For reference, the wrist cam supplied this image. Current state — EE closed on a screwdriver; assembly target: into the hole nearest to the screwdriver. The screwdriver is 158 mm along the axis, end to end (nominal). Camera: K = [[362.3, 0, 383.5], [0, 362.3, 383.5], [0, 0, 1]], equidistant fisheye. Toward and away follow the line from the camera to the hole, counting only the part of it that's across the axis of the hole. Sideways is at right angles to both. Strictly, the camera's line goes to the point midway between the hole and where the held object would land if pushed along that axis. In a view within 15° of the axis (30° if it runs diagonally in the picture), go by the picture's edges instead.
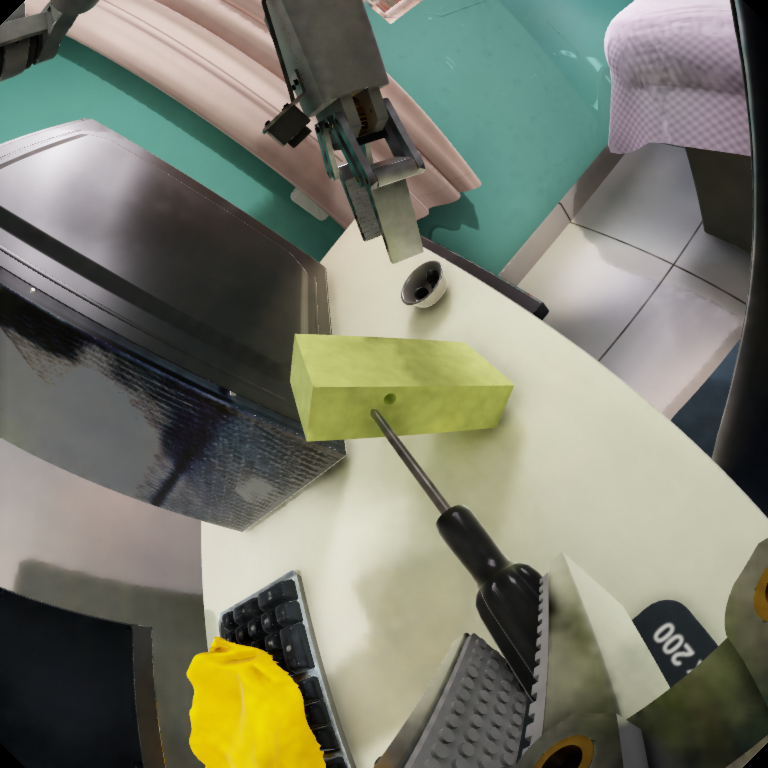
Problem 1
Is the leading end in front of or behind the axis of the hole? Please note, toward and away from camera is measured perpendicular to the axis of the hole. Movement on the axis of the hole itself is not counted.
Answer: In front
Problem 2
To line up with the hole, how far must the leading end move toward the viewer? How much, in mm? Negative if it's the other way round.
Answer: -5
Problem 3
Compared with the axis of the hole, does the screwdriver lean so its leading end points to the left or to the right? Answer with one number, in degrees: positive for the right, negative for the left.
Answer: -4
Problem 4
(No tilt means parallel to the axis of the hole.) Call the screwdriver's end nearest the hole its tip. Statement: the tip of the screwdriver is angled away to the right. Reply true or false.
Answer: false
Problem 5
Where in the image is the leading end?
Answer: (368, 405)
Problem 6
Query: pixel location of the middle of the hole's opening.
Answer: (389, 399)
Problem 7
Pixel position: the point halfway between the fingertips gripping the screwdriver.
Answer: (536, 636)
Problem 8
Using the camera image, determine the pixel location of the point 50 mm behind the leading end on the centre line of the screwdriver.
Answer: (427, 485)
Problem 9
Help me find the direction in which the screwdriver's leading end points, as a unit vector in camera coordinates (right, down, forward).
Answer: [-0.41, -0.47, 0.78]
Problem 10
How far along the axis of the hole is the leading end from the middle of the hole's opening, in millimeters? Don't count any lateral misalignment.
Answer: 2 mm
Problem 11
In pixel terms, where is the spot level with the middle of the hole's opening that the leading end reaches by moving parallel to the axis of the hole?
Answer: (367, 403)
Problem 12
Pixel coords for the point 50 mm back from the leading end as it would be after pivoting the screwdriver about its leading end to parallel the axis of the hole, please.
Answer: (418, 492)
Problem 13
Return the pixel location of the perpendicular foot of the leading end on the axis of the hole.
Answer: (391, 401)
